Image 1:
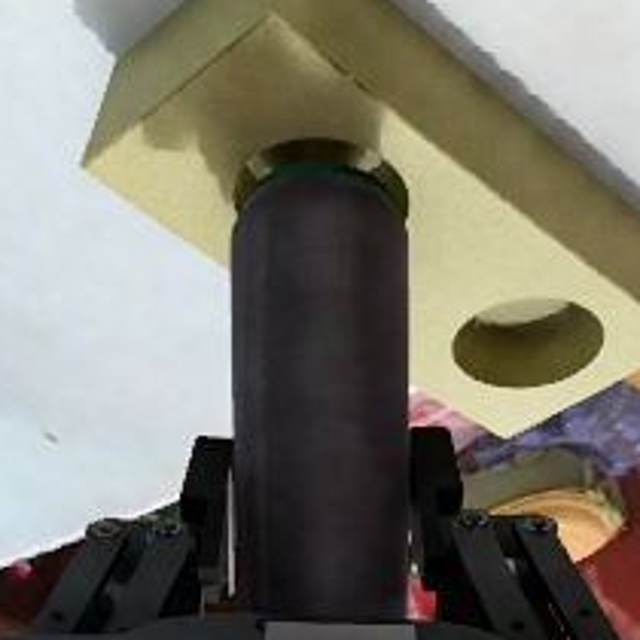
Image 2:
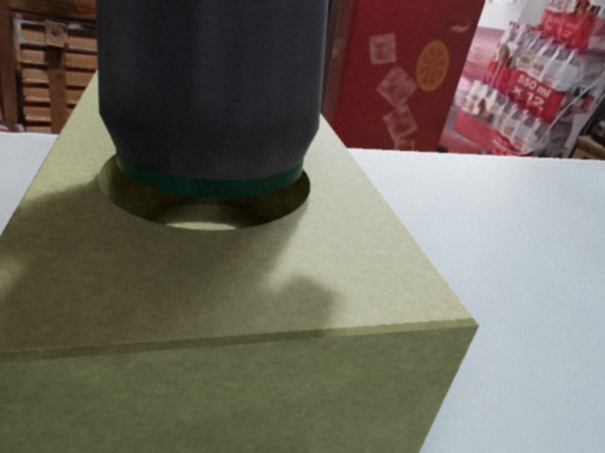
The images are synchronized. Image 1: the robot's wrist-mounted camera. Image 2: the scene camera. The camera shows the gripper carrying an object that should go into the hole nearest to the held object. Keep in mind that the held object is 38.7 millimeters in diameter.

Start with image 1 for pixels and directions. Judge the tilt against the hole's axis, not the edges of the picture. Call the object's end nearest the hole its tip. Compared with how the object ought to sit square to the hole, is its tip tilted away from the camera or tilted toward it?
Toward it
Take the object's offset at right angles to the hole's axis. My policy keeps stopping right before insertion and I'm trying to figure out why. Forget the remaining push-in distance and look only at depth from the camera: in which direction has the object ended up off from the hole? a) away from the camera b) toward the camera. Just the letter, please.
a
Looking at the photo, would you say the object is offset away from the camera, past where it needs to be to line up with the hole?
Yes
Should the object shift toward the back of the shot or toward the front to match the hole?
Toward the front
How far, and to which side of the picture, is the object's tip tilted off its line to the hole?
3° to the left
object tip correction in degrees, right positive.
3
